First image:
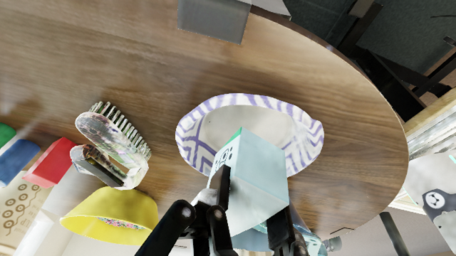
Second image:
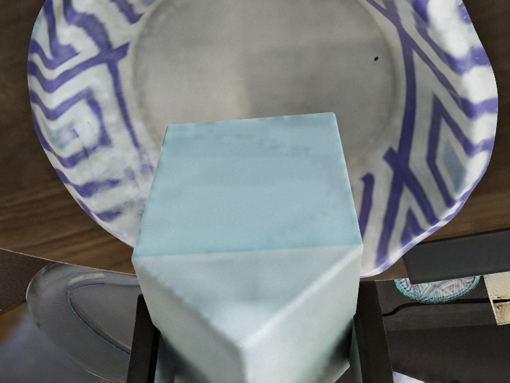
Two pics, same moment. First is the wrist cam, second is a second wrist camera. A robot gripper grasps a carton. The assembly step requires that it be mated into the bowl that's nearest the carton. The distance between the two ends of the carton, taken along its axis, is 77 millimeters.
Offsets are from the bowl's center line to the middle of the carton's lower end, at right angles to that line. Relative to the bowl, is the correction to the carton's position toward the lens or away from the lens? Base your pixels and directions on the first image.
Away from the lens
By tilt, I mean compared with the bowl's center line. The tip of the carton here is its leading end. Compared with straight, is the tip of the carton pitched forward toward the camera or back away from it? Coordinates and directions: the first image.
The tip is pitched back away from the camera.
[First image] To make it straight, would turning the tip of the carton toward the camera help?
Yes
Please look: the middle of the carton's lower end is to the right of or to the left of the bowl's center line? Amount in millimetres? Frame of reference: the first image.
1.4 mm right
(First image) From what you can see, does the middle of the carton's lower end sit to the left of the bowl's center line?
No
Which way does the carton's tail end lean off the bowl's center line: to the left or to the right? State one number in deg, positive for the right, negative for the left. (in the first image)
-5
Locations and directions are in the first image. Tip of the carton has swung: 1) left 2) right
2
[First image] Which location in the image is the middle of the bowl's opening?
(247, 151)
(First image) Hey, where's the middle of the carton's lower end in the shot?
(248, 152)
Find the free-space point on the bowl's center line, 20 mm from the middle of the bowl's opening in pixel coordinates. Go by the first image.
(247, 168)
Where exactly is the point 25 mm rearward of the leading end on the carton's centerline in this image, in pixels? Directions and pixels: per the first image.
(246, 172)
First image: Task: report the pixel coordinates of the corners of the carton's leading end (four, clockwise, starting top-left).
(241, 125), (285, 150), (254, 173), (215, 154)
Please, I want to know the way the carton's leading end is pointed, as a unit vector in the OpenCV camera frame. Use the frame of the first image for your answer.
[0.16, -0.67, 0.73]
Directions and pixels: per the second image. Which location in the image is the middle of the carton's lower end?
(257, 182)
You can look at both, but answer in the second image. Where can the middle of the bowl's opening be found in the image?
(250, 157)
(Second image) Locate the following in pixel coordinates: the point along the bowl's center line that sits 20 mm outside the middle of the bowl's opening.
(241, 198)
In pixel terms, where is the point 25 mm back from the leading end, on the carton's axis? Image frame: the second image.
(256, 237)
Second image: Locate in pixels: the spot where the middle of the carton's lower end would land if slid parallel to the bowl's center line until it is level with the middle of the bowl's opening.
(259, 172)
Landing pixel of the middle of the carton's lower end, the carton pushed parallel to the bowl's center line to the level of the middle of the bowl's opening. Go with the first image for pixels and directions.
(248, 148)
